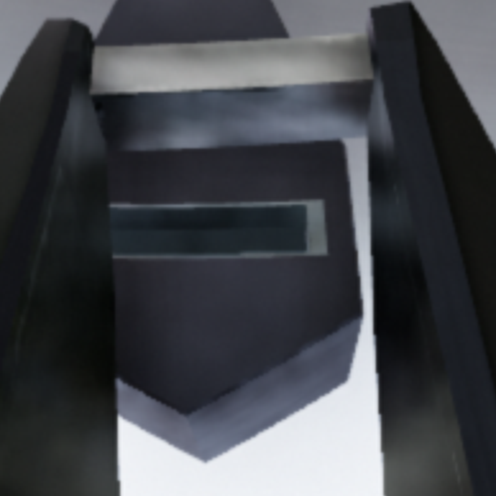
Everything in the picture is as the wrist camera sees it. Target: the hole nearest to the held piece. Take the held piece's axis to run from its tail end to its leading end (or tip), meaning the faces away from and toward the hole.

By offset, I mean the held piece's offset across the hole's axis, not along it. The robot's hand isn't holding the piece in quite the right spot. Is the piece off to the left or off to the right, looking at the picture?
It's off to the right.
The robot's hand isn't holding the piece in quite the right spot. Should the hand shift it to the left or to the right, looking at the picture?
It should shift it to the left.
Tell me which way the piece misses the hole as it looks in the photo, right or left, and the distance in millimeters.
Right, 8 millimeters
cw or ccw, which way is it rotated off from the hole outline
ccw
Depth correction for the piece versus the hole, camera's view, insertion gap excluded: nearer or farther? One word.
nearer
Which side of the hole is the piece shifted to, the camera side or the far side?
The far side, 2 mm.
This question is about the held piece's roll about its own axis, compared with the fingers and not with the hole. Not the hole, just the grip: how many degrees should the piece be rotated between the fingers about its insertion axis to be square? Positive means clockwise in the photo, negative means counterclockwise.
2.7°
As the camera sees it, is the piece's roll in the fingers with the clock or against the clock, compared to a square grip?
against the clock
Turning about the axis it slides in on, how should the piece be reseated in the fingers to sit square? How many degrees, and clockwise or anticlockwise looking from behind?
2.7 degrees clockwise
